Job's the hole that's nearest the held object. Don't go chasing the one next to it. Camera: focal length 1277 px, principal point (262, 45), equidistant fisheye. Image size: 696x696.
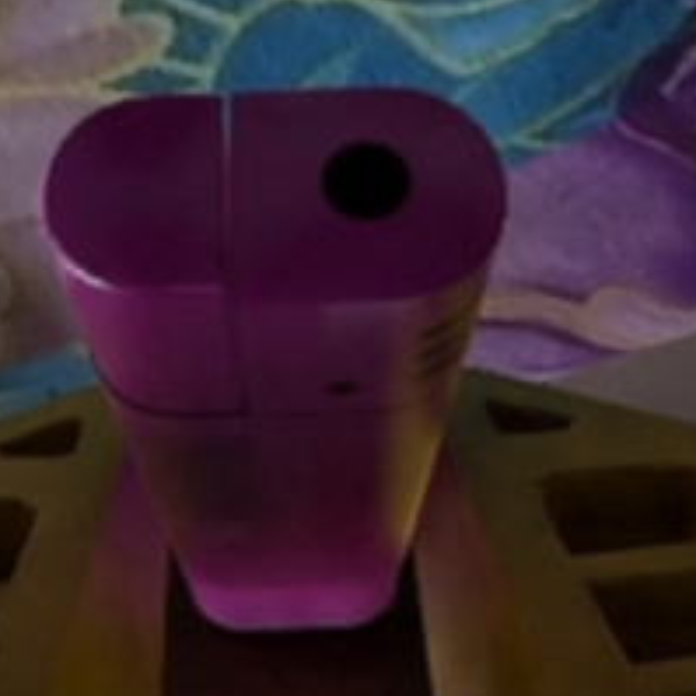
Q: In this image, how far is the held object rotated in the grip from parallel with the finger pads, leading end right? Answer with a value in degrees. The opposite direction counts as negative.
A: 0
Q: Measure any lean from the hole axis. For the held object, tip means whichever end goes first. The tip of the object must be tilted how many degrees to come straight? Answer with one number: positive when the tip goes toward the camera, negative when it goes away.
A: +16°
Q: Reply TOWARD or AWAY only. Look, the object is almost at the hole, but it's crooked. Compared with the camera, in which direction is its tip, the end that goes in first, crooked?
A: AWAY
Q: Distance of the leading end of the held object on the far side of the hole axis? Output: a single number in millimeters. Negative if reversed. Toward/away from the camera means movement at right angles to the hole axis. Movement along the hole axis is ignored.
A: -0.4
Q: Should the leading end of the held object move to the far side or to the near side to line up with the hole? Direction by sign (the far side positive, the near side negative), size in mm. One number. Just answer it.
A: +0.4
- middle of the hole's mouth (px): (294, 589)
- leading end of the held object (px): (293, 579)
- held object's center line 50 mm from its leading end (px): (283, 419)
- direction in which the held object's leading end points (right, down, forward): [0.03, 0.58, 0.81]
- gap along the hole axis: 3.0 mm
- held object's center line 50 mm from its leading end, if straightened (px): (280, 240)
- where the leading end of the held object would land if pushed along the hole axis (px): (293, 592)
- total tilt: 16°
